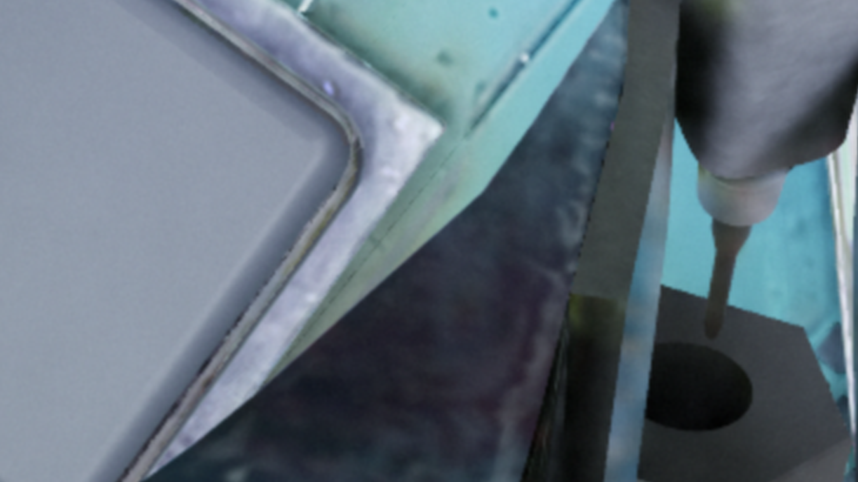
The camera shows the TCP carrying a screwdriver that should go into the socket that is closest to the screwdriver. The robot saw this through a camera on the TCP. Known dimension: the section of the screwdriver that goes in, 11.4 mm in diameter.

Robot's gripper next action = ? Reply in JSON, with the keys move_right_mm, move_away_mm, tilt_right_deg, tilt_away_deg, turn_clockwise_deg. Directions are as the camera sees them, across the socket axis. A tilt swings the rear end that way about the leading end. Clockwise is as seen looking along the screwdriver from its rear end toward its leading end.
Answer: {"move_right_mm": -1.7, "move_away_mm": 0.5, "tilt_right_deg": 0, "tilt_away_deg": 21, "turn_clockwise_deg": 0}
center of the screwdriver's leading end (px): (710, 337)
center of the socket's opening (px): (686, 385)
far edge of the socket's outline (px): (693, 343)
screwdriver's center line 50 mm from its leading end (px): (770, 12)
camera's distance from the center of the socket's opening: 17.4 cm
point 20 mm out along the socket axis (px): (711, 230)
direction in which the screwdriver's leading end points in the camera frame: [-0.06, 0.60, 0.80]
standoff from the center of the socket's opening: 7 mm
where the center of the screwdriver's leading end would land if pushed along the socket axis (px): (701, 391)
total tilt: 21°
